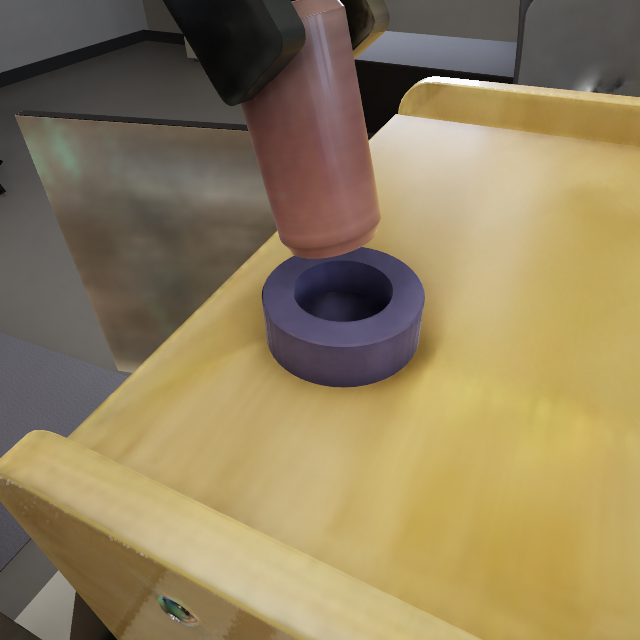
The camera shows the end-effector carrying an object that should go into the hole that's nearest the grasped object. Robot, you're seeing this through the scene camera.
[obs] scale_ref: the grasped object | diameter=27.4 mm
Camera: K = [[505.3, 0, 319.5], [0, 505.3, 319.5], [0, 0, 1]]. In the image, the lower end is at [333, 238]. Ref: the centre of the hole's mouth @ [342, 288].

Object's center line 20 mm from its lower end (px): [315, 164]
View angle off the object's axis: 68 degrees
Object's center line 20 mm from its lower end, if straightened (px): [332, 167]
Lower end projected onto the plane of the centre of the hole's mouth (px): [333, 286]

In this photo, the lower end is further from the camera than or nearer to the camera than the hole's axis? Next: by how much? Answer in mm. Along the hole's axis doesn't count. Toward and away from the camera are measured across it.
1.3 mm further

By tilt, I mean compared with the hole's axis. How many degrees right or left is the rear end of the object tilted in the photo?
12° left.

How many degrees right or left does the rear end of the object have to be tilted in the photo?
12° right.

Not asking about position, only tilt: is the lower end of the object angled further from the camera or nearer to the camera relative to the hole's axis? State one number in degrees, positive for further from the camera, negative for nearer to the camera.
-10
